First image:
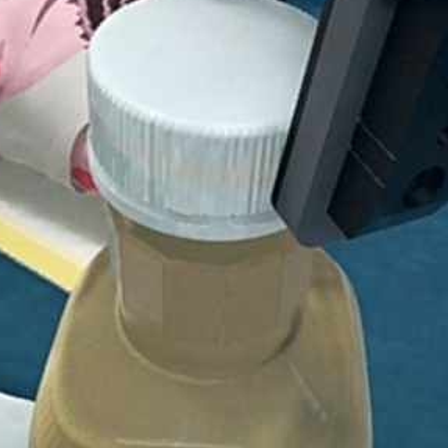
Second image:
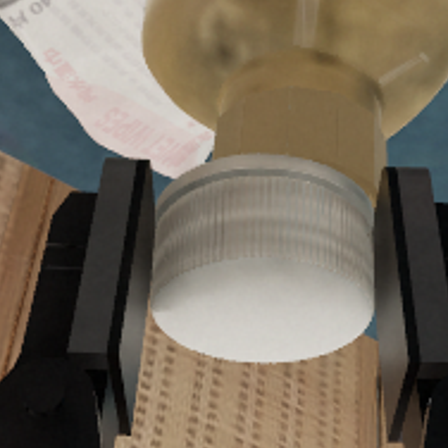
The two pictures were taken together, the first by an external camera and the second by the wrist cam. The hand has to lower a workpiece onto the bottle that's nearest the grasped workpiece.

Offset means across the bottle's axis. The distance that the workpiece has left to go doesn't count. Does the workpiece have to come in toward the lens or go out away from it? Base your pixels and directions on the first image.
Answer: in
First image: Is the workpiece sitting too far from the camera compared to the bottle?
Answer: Yes
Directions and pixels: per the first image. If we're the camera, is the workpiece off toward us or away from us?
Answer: away from us
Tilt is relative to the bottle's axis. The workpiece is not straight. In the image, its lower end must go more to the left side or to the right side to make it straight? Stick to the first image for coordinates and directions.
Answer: right
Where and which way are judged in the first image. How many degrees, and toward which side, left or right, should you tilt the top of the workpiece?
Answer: 2 degrees, left
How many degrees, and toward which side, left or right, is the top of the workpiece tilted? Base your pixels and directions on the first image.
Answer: 2 degrees, right
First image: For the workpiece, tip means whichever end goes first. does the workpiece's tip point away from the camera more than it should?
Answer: yes
